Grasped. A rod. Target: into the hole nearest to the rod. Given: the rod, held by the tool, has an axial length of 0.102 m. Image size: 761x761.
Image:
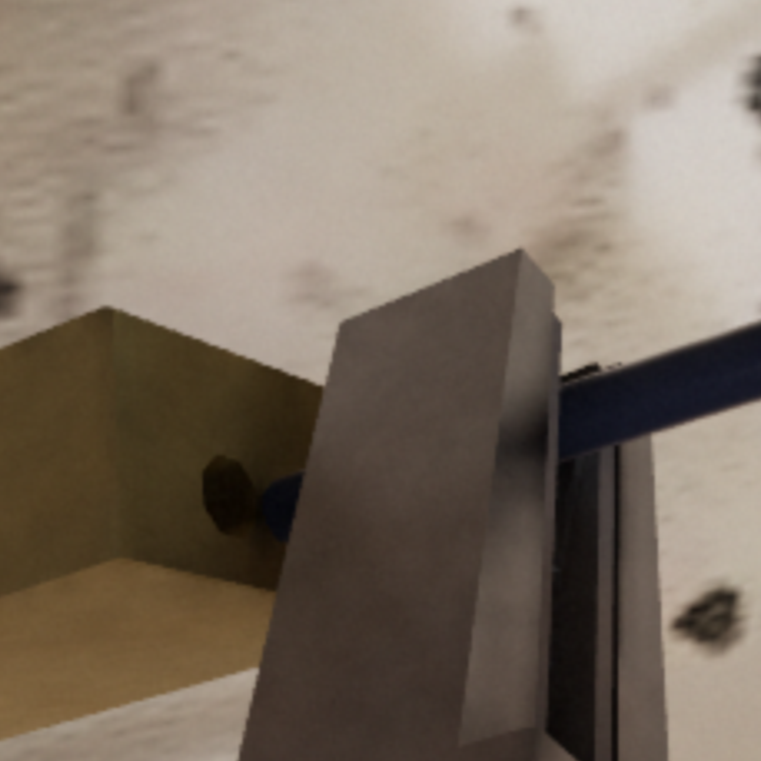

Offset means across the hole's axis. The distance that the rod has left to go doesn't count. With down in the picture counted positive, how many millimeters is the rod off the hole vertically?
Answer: 2.4 mm
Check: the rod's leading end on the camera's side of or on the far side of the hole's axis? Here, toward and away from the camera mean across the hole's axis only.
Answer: Far side
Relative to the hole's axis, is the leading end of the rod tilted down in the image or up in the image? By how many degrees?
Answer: 0°
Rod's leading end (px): x=283, y=512
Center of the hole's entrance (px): x=229, y=496
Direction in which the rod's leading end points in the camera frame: [-0.84, 0.34, 0.42]
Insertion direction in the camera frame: [-0.84, 0.35, 0.41]
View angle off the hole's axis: 53°
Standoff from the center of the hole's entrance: 0.7 mm
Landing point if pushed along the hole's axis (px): x=276, y=514
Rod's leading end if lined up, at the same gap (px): x=237, y=493
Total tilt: 0°
